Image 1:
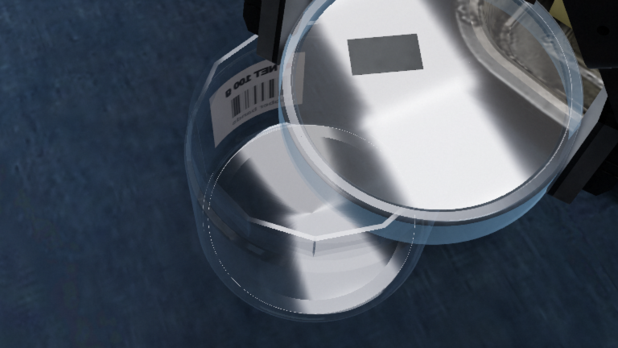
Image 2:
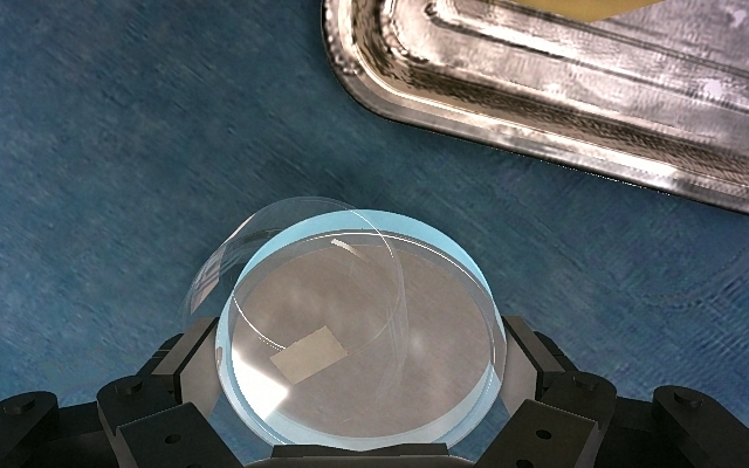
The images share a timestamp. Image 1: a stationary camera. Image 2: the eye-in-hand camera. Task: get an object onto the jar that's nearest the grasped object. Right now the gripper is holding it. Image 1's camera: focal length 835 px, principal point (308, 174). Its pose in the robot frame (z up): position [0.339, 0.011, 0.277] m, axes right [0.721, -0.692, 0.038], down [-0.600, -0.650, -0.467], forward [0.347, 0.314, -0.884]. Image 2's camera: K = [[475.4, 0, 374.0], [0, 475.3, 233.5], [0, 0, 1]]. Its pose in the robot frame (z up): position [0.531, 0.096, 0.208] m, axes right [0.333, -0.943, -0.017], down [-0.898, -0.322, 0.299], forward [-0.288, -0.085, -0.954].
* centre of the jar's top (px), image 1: (319, 121)
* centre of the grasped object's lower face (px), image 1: (423, 106)
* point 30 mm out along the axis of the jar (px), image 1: (325, 62)
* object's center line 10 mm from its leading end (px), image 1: (428, 89)
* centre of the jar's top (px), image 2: (287, 357)
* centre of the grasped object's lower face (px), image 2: (362, 335)
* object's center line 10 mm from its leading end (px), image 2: (361, 355)
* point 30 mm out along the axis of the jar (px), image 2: (266, 416)
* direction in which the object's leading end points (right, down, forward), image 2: [0.00, -0.38, 0.93]
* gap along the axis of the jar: 9.0 mm
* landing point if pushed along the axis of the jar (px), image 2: (363, 322)
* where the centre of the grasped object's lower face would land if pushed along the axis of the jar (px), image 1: (418, 122)
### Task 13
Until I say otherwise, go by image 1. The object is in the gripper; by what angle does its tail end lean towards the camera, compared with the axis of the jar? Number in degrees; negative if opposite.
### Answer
5
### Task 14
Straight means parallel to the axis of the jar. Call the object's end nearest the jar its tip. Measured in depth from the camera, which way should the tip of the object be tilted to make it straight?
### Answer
Toward the camera
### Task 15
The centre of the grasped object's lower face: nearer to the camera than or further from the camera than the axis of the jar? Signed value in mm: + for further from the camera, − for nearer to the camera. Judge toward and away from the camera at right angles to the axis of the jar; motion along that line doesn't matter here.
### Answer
6.3
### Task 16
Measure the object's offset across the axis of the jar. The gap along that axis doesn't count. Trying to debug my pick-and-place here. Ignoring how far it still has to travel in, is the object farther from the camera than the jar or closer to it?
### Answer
Farther
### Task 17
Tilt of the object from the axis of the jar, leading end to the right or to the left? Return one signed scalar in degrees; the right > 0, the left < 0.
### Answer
0
